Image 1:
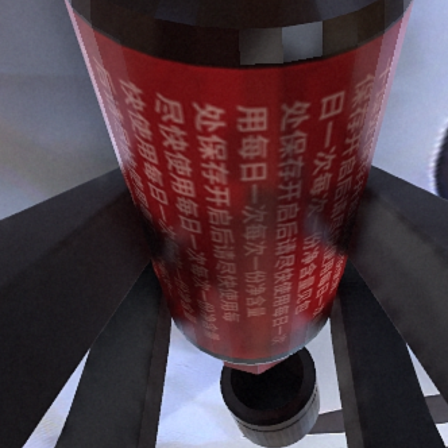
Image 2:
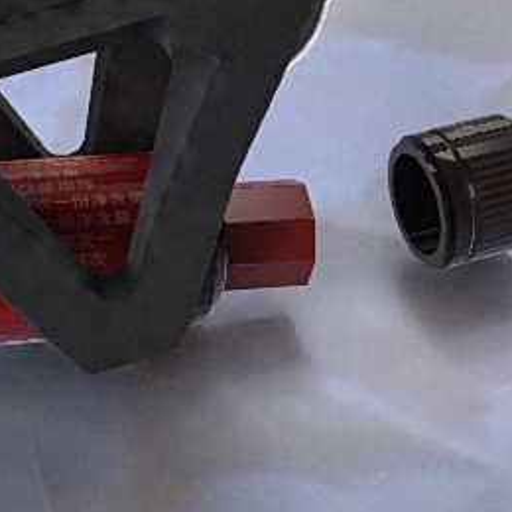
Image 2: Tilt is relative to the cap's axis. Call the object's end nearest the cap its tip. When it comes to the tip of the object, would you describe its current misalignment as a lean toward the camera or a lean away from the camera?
Toward
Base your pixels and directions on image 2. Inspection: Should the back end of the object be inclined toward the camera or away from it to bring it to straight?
The back end should be inclined 3° toward the camera.
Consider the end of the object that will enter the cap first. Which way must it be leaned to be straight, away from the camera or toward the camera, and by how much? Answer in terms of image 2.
Away from the camera, 3°
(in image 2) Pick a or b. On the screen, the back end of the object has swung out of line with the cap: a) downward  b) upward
b
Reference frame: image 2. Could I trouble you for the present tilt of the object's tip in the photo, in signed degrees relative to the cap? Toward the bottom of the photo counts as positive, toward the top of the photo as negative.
+10°
